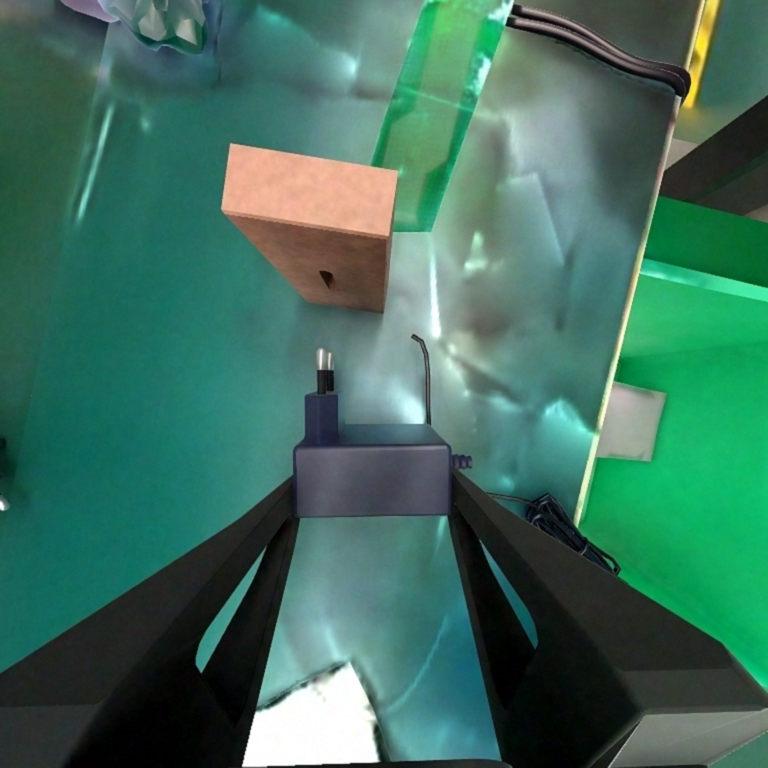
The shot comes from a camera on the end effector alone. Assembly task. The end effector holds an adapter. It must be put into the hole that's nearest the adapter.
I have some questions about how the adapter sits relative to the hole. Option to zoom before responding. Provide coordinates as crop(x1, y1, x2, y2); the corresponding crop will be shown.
crop(160, 210, 460, 510)
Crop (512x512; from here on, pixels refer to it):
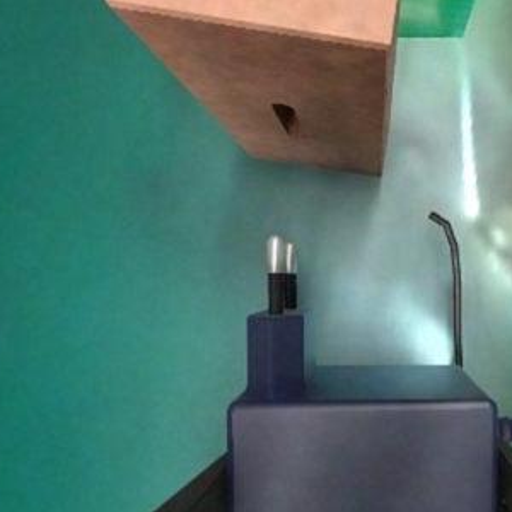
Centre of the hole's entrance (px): (290, 122)
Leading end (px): (283, 238)
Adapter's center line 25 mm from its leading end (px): (284, 334)
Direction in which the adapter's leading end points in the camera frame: [0.00, -1.00, -0.04]
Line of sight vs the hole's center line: 72.0°
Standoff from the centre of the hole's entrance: 30 mm
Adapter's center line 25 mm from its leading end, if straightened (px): (269, 333)
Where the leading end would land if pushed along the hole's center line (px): (299, 122)
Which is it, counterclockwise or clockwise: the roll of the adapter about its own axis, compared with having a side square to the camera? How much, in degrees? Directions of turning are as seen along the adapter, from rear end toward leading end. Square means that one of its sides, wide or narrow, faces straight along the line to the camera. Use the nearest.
11.1° counterclockwise
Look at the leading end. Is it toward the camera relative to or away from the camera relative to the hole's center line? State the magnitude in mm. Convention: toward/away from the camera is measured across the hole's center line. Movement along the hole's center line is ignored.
2 mm toward
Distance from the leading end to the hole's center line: 3 mm
